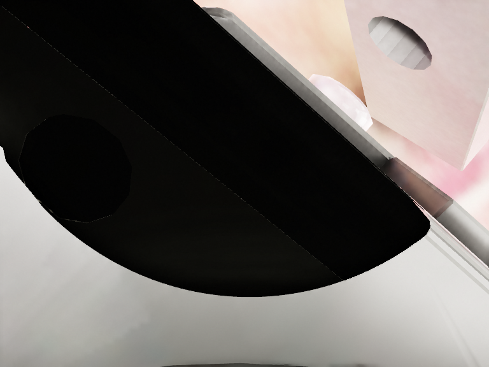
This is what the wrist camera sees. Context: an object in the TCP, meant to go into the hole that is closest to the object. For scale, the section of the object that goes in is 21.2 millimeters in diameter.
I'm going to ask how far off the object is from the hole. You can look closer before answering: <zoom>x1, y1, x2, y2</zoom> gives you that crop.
<zoom>239, 0, 489, 250</zoom>
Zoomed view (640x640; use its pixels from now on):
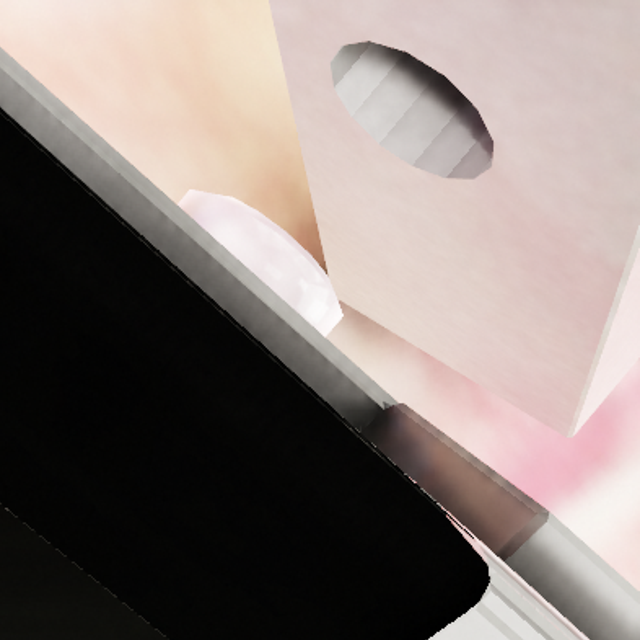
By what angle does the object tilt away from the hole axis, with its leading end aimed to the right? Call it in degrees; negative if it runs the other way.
1
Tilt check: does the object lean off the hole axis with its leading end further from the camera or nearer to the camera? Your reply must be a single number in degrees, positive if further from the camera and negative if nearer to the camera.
-4
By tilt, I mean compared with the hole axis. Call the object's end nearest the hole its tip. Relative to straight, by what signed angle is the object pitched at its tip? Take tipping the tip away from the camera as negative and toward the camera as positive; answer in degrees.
+4°
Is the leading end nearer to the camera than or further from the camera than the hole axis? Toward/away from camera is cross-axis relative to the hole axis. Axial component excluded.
nearer
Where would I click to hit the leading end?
(272, 244)
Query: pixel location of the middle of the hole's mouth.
(409, 113)
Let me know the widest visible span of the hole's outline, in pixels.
192
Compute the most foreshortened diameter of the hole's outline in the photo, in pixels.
92
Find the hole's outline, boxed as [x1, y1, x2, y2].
[330, 41, 493, 179]
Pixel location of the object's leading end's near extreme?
(288, 223)
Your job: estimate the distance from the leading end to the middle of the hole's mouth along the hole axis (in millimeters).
25.9
